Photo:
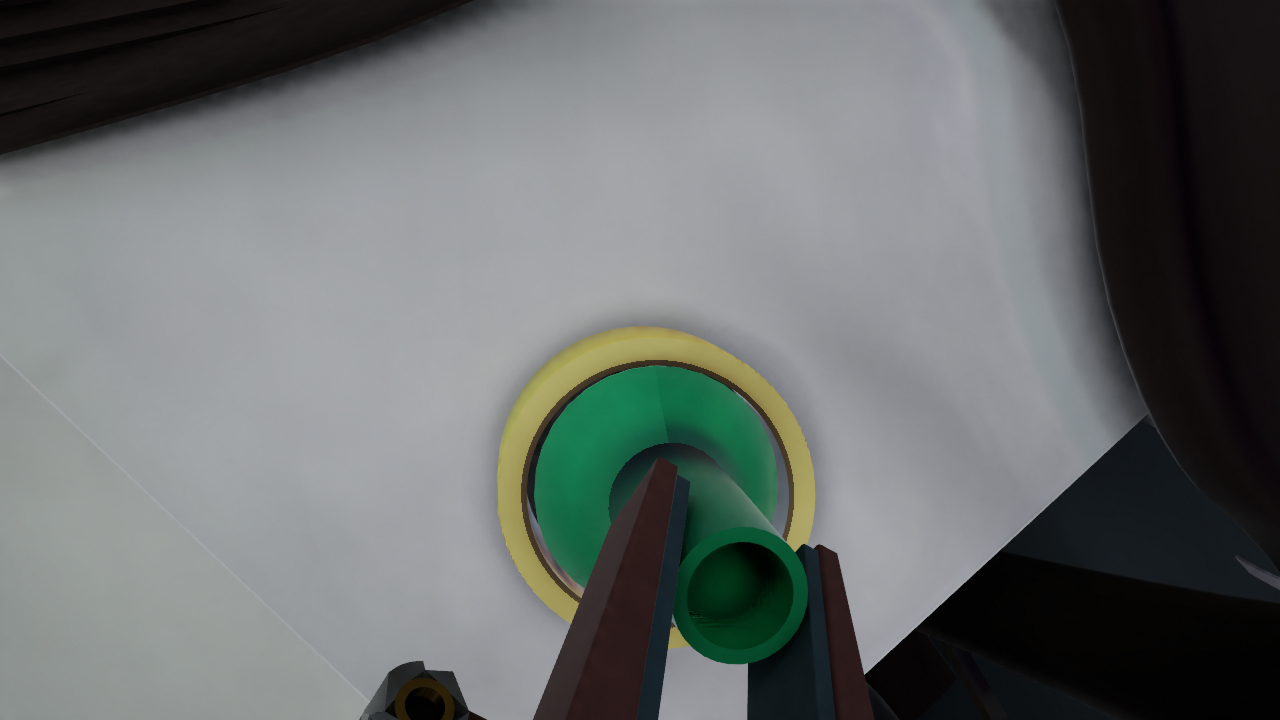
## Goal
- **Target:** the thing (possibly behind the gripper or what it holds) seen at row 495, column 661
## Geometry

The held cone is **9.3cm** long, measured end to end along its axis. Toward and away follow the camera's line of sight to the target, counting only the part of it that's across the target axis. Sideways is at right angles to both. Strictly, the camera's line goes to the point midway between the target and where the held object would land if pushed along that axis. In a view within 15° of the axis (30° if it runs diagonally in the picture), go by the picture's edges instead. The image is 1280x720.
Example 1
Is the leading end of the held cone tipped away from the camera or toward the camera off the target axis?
Away

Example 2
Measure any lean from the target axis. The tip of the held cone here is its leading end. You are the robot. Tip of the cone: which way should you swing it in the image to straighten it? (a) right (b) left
a

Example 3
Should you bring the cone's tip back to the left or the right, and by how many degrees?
The right, 2°

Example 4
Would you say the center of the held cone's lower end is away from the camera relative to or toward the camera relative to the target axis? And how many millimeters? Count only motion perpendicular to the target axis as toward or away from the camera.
4.6 mm toward

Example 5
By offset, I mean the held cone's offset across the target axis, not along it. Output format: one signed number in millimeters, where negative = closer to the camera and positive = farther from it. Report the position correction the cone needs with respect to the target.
4.6

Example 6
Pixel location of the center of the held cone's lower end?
(656, 486)

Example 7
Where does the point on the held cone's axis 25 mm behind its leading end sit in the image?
(671, 507)

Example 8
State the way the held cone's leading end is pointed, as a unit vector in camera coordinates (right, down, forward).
[-0.12, -0.04, 0.99]

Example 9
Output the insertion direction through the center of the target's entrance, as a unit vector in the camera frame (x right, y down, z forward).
[-0.11, -0.09, 0.99]

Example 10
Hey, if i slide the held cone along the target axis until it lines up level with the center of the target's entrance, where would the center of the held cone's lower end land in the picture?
(654, 481)

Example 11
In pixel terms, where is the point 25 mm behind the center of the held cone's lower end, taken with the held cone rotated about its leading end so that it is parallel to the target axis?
(670, 511)

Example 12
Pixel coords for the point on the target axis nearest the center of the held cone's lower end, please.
(664, 500)

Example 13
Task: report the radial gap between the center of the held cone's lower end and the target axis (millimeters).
4.6
